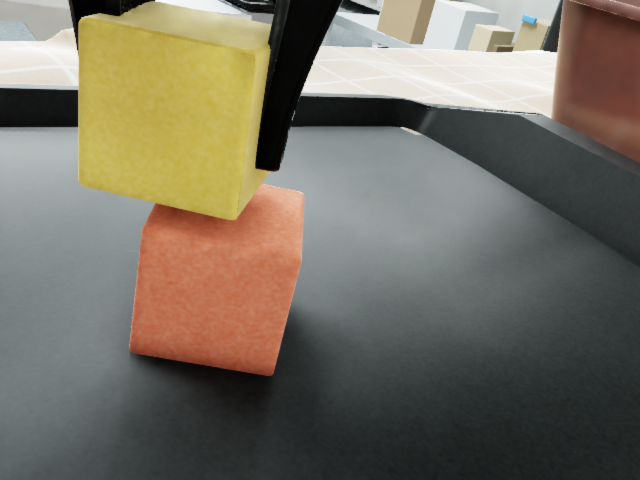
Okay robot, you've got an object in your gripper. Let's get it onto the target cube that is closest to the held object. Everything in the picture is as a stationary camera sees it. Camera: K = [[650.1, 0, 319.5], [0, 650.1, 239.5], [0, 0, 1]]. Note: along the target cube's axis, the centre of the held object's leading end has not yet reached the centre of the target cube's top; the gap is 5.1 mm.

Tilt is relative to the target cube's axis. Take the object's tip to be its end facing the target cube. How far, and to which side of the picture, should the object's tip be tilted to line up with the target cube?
3° to the left
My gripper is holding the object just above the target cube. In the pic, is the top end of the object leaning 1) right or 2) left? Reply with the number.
2
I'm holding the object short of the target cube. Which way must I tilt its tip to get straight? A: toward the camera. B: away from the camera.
B
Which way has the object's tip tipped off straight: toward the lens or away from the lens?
Toward the lens, by 2°.
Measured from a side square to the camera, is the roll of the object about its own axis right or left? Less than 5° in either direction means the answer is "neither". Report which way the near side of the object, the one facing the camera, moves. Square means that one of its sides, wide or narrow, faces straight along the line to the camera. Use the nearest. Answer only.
Left
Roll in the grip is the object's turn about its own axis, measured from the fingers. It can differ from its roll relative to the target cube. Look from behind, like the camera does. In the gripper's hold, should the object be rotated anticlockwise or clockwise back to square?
It should be rotated anticlockwise by 9 degrees.
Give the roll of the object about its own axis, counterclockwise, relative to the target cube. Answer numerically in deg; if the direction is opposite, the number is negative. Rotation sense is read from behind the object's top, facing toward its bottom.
-10
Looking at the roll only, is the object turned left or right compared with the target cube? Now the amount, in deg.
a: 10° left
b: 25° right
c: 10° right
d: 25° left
a
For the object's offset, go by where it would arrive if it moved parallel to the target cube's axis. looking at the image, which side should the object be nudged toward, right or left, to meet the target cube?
right
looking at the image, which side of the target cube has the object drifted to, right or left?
left
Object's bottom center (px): [184, 177]
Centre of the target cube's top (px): [232, 206]
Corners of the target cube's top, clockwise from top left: [173, 163], [305, 190], [302, 256], [140, 226]
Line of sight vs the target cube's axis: 63°
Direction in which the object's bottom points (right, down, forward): [-0.17, 0.88, 0.44]
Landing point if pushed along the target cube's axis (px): [182, 197]
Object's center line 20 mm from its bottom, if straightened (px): [195, 93]
